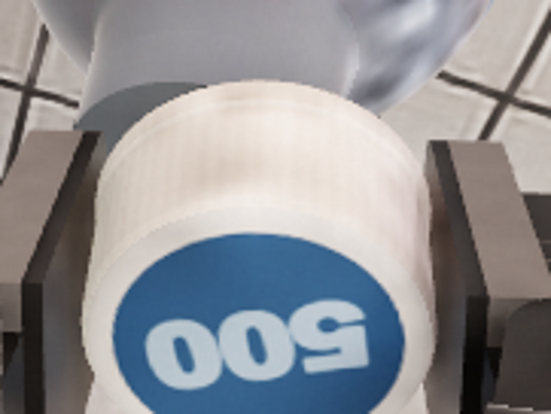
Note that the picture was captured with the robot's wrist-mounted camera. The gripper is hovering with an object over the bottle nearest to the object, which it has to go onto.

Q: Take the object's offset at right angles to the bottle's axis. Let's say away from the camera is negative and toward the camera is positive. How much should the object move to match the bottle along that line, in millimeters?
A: -3.2 mm

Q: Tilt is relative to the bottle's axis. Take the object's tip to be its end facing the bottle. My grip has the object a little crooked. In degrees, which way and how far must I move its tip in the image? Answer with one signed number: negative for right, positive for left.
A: -5.3°

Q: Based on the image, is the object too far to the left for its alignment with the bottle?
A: No

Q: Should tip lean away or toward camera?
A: toward
